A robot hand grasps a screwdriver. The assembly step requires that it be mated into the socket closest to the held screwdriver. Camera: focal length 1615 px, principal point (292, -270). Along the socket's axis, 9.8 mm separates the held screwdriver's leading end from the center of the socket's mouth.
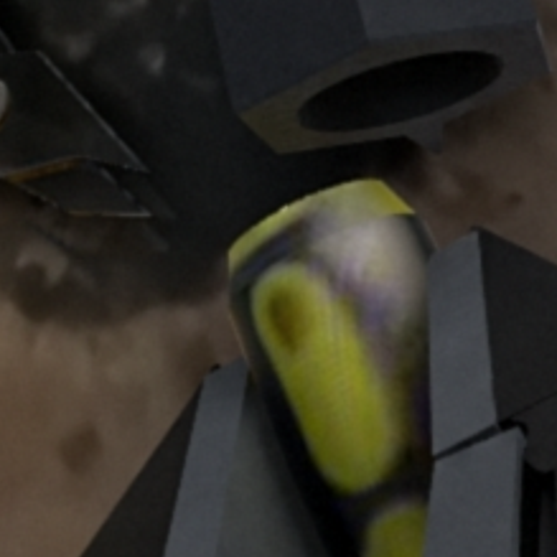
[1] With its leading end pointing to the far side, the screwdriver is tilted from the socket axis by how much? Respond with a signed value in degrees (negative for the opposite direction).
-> 0.7
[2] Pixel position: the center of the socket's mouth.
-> (400, 93)
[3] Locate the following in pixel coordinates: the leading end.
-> (301, 208)
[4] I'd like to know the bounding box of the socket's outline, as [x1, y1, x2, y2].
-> [295, 50, 504, 132]
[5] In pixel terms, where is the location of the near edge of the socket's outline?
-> (395, 60)
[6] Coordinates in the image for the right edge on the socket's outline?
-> (505, 65)
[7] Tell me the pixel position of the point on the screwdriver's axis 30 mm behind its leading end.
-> (418, 475)
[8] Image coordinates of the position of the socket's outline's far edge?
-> (404, 121)
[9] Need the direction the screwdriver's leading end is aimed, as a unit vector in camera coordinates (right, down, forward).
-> [-0.40, -0.78, 0.48]
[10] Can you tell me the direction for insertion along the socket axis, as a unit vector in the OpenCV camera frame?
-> [-0.23, -0.84, 0.49]
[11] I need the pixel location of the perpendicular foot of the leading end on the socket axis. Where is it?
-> (423, 176)
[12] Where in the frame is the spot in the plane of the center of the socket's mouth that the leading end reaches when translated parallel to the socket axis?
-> (281, 124)
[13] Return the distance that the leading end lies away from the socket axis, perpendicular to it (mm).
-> 14.2 mm
